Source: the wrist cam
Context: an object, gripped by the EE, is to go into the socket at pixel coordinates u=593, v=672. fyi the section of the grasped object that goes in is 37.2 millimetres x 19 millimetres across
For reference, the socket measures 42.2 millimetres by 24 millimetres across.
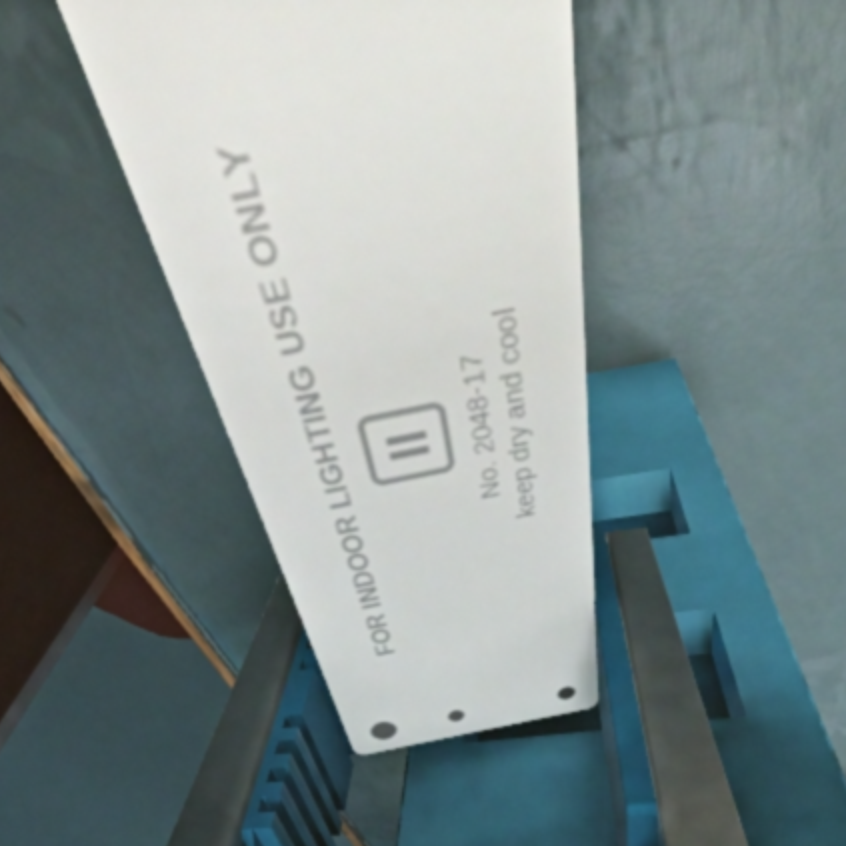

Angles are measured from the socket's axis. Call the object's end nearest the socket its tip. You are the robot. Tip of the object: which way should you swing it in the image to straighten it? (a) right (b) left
a

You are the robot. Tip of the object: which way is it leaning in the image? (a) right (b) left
b

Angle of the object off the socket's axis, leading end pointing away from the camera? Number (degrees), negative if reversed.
-1

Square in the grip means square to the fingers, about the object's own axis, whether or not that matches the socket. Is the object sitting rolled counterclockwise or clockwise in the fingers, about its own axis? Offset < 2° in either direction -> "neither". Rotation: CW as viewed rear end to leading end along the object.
Counterclockwise

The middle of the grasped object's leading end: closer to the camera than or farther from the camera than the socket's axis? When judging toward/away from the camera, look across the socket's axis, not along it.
Closer

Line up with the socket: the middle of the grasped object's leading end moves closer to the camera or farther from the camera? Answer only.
Farther

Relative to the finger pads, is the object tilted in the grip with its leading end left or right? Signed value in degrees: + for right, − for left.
0

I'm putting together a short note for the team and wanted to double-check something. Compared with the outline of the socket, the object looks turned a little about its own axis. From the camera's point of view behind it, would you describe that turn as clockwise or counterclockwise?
Counterclockwise
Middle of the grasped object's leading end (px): (468, 688)
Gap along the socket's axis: 3.8 mm
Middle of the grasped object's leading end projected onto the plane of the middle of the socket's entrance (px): (473, 703)
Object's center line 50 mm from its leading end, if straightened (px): (380, 391)
